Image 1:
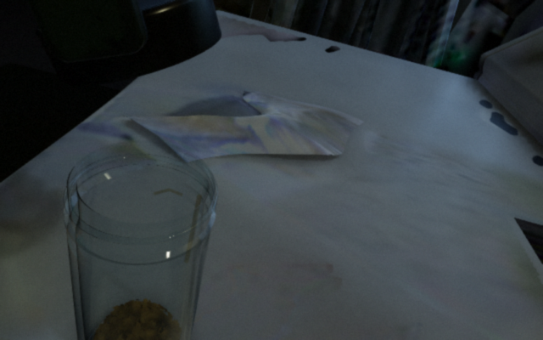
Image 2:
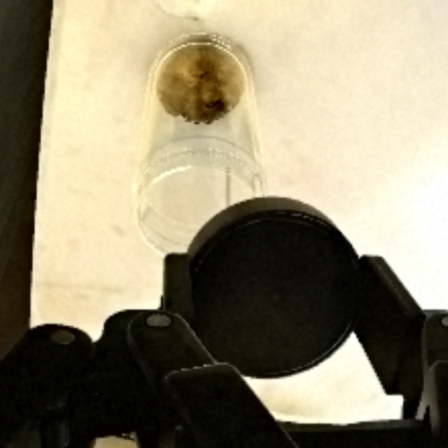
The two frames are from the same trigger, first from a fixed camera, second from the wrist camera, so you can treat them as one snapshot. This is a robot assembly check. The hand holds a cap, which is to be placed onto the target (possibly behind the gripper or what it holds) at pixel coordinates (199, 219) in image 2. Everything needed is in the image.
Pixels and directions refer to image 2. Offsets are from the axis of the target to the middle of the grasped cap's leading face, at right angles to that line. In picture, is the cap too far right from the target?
Yes
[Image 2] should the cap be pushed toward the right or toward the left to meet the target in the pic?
toward the left
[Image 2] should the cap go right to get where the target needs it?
no
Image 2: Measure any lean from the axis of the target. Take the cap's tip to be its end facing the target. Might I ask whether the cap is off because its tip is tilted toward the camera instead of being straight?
No
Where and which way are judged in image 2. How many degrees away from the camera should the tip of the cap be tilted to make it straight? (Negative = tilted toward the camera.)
-22°
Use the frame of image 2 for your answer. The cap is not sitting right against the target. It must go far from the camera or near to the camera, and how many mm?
Far from the camera, by 3.4 mm.
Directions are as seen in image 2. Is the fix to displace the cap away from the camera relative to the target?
Yes
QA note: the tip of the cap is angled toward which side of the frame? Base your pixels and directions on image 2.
Left
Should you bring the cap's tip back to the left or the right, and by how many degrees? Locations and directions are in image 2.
The right, 5°
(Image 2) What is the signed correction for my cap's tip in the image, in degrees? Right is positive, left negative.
5°
